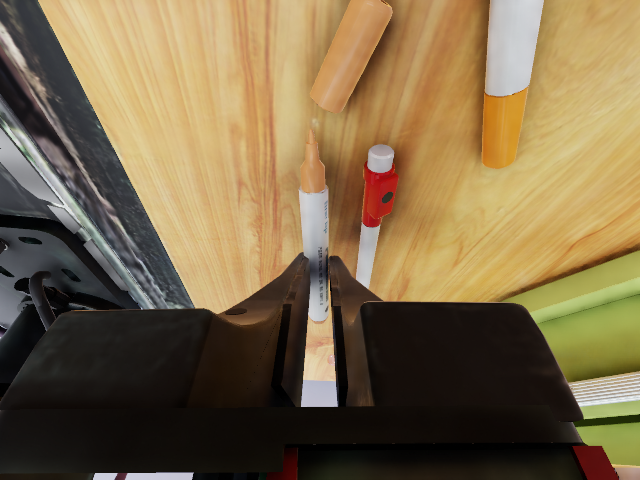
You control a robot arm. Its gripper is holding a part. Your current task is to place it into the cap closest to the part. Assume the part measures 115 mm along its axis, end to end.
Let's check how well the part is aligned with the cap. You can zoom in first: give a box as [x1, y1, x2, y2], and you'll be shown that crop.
[180, 20, 350, 190]
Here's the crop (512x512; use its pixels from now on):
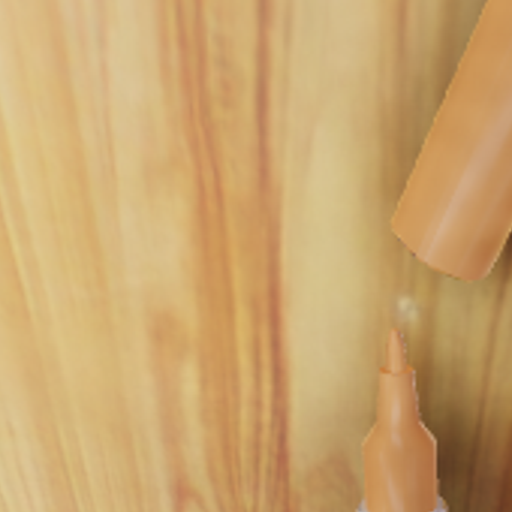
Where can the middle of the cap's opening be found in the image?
(439, 250)
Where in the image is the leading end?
(394, 328)
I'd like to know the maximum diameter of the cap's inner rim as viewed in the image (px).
95 px
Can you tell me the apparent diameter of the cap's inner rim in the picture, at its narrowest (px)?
35 px
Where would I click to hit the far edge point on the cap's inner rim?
(446, 234)
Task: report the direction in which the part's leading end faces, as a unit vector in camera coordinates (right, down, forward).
[-0.02, -0.79, -0.61]
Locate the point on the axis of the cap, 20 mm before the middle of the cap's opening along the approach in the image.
(372, 388)
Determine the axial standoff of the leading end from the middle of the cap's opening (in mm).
10.8 mm
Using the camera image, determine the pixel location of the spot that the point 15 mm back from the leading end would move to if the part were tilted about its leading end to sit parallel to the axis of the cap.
(350, 422)
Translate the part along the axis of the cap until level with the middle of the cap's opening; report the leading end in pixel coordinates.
(432, 248)
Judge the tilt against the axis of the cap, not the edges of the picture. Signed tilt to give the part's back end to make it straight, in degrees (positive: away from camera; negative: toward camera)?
+8°
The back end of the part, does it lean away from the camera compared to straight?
No
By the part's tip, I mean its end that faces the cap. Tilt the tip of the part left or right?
Right
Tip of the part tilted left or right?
Left
